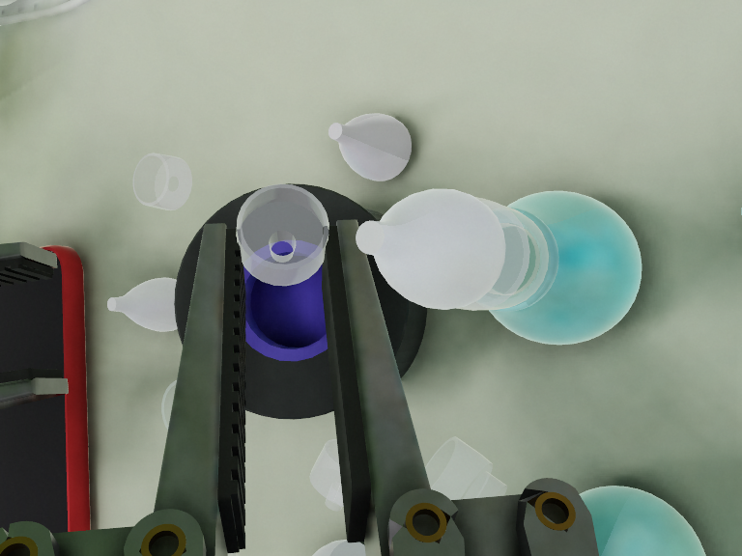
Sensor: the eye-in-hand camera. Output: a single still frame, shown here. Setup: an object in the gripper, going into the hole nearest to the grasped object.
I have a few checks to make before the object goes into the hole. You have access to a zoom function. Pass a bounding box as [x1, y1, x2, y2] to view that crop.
[70, 90, 400, 420]
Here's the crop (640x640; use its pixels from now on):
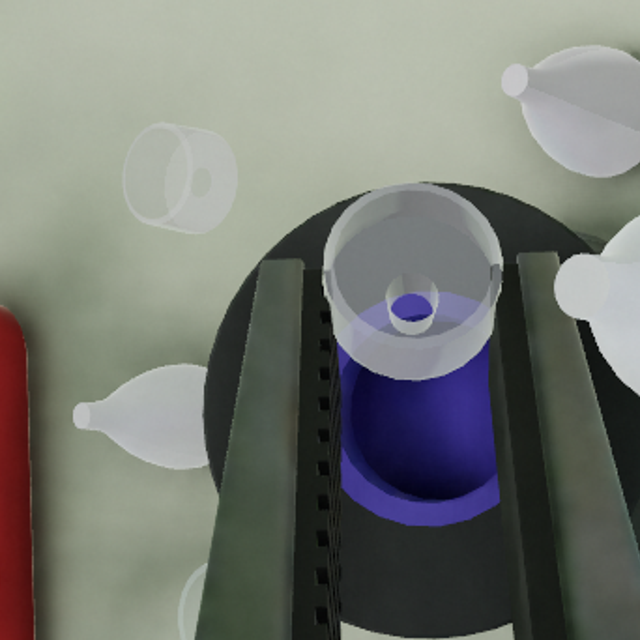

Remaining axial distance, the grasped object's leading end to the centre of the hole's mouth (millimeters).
Unclear when looking along the axis: roughly 11 to 29 mm. A side view would help.

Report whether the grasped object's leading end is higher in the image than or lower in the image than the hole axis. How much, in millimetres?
higher, 10.8 mm

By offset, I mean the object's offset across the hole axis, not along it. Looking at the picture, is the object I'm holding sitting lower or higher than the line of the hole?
higher

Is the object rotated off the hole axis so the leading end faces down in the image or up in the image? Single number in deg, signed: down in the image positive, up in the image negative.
+13

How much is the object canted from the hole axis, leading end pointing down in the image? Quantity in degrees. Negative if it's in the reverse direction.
+13

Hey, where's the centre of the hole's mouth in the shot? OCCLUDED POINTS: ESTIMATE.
(428, 408)

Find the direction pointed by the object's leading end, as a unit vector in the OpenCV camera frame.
[-0.13, 0.29, 0.95]

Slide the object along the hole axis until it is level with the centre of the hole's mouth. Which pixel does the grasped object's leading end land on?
(429, 325)

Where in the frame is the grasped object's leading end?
(411, 314)

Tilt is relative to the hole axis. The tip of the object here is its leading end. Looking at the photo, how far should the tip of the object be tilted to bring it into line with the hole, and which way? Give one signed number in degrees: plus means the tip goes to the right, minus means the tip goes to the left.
9°

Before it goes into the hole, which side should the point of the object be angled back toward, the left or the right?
It should be angled back toward the right.
